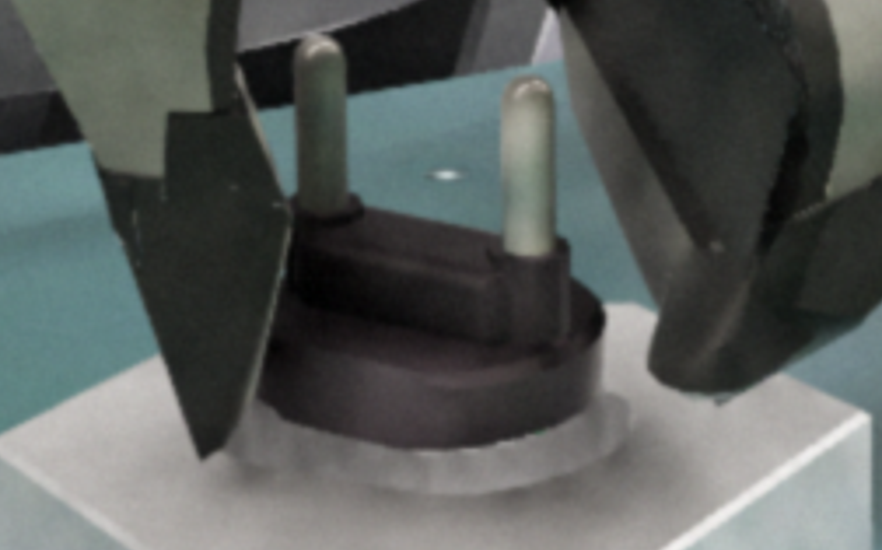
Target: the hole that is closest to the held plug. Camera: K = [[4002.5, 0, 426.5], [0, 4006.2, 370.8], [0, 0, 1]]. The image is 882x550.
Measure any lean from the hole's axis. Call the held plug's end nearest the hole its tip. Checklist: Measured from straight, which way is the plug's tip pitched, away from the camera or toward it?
The tip is pitched 5° away from the camera.
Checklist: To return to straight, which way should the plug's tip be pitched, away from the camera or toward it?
The tip should be pitched 5° toward the camera.
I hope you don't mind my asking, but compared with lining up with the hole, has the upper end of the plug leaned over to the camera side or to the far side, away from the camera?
Camera side
